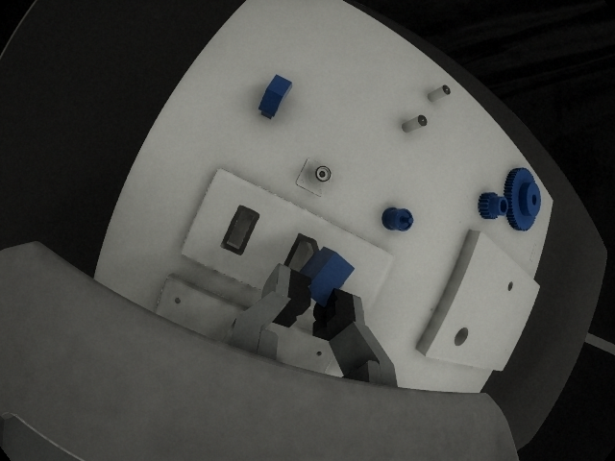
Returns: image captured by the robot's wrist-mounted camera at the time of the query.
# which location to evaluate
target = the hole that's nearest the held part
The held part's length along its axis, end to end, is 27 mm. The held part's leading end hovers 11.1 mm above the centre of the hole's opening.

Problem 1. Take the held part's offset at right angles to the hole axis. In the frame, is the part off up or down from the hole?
down
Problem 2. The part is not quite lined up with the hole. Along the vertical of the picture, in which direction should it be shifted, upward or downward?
Upward
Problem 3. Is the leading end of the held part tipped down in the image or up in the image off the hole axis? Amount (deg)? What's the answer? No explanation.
0°
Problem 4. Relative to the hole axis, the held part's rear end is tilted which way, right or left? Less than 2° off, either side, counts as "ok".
ok
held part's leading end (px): (312, 266)
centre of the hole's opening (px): (301, 258)
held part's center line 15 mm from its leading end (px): (321, 273)
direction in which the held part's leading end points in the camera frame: [-0.25, -0.08, 0.97]
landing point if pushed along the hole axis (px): (307, 262)
